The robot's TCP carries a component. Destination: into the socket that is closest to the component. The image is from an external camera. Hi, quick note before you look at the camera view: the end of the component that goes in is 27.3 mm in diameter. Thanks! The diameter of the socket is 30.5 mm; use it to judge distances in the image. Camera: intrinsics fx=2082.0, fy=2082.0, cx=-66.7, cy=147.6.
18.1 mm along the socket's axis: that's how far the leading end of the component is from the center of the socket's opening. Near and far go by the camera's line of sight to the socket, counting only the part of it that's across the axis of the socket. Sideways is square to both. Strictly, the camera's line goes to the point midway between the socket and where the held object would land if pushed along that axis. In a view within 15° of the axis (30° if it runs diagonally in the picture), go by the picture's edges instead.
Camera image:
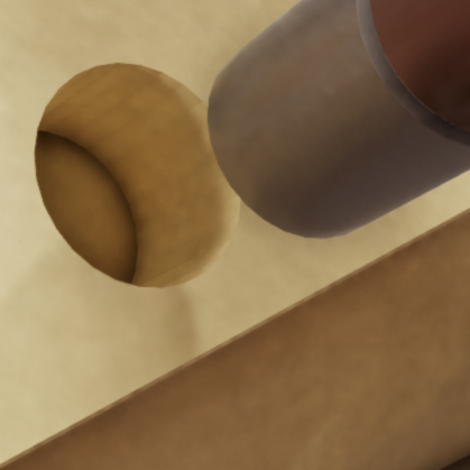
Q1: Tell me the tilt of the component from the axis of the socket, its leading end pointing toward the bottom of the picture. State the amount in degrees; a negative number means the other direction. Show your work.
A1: Leading end at (293, 142)
30 mm back along its center line: (437, 47)
If it were straight, that would be at (441, 59)
The difference has a component of 12.3 px toward the top of the picture
At about 8.94 px/mm, that's 12.3 / 8.94 = 1.4 mm
Its tail end leans asin(1.4 / 30) = 3° that way, so its leading end points toward the bottom of the picture
So: 3
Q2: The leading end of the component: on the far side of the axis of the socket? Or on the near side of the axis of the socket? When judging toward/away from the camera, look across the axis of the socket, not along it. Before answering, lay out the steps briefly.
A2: Leading end at (293, 142), socket at (139, 173)
Gap along the axis ≈ 18.1 mm
Pushed straight in, it lands at (217, 184)
Its miss has a component of 61.9 px to the far side
Scale that way ≈ 6.24 px/mm
Offset = 61.9 / 6.24 = 9.9 mm
So: far side
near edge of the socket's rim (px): (52, 223)
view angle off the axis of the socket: 35°
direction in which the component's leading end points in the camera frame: [-0.39, 0.35, 0.85]
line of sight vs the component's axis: 40°
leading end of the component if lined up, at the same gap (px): (212, 130)
